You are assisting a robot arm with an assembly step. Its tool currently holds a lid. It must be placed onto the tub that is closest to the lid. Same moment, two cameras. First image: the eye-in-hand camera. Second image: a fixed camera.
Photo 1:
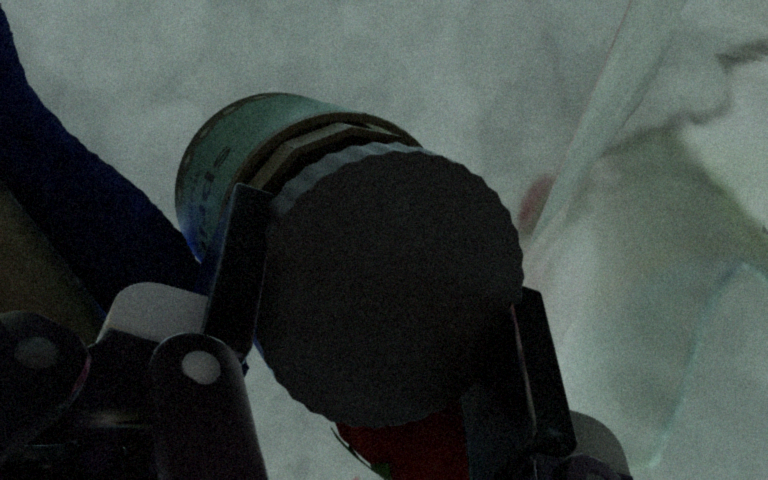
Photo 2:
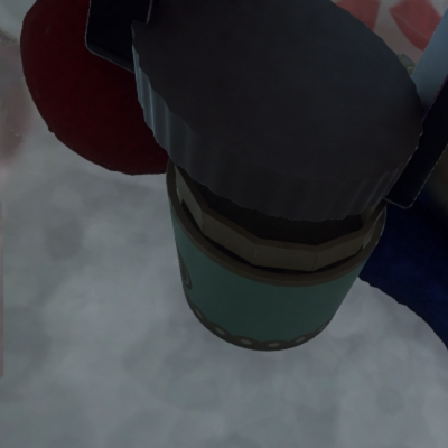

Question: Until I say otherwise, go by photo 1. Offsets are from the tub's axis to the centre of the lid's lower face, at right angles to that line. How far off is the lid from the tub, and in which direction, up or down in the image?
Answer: 4.8 mm down

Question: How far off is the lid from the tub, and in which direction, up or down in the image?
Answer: 4.8 mm down

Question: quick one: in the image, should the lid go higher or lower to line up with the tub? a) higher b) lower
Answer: a

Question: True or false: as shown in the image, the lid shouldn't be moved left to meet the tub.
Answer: False

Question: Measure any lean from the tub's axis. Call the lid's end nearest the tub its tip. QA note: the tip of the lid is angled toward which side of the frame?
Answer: Right

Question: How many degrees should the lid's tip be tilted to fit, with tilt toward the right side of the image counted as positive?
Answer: -3.7°

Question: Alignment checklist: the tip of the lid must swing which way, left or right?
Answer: left
